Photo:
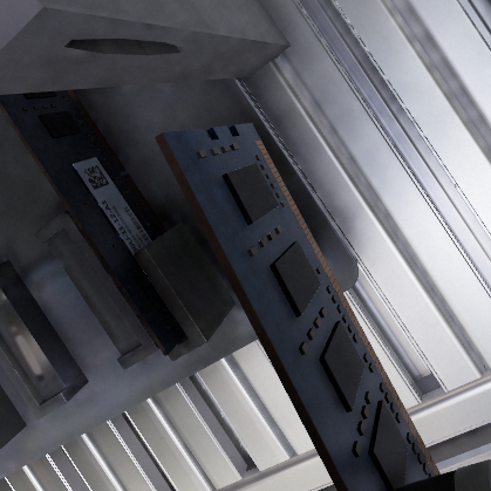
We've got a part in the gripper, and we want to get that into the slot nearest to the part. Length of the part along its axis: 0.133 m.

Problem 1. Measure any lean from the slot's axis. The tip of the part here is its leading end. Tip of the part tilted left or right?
Right
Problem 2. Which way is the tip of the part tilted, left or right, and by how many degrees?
Right, 6 degrees
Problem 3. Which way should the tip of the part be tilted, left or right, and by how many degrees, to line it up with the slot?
Left, 6 degrees
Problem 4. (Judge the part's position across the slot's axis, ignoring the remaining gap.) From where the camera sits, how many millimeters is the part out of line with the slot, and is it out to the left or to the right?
3 mm, to the right
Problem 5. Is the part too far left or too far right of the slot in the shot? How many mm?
Right, 3 mm
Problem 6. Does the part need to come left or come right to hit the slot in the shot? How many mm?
Left, 3 mm
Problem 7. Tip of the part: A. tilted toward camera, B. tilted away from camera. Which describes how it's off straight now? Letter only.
B
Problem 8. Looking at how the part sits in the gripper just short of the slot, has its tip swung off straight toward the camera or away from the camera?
Its tip has swung 3° away from the camera.
